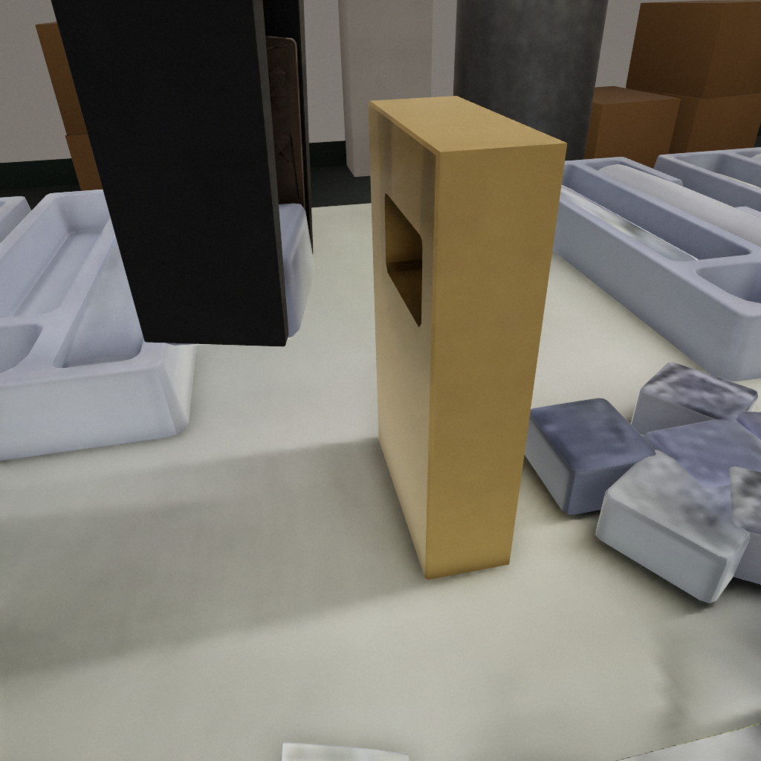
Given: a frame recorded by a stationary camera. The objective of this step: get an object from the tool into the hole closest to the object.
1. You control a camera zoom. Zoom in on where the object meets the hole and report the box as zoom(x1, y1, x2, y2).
zoom(220, 150, 490, 420)
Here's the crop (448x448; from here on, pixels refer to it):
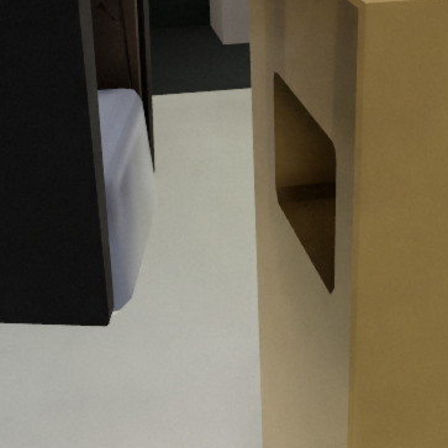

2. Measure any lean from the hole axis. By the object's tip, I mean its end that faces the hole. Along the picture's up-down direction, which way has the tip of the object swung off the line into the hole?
Downward

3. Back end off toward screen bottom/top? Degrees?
Toward screen top, 1.7°

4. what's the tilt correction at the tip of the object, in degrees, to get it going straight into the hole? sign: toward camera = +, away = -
-14.0°

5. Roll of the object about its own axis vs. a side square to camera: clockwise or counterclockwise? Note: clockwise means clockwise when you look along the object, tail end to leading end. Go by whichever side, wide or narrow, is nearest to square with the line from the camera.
clockwise

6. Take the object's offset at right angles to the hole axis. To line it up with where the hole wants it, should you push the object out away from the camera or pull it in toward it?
Push out

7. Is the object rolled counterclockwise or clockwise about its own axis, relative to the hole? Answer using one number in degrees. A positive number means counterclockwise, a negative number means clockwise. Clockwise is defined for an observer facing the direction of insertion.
-2.1
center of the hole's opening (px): (301, 176)
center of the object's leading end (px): (137, 193)
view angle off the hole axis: 77.5°
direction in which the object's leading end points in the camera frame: [1.00, -0.05, -0.07]
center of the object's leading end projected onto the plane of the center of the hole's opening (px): (309, 176)
